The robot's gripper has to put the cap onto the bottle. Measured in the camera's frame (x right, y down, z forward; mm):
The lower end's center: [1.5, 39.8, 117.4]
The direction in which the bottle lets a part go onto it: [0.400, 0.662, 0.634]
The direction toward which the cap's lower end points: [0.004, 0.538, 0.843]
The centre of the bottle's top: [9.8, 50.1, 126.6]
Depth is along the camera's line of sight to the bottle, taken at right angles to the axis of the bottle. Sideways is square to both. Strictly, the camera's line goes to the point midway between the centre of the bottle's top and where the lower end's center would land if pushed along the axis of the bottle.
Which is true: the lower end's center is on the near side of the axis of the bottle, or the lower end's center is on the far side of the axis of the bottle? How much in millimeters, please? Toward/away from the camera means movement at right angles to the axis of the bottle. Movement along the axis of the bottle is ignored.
2 mm to the far side
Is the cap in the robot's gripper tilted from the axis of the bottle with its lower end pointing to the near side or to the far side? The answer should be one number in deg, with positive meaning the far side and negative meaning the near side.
+25.1
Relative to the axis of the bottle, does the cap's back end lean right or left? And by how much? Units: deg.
9.9° right
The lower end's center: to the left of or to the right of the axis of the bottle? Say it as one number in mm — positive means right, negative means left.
-1
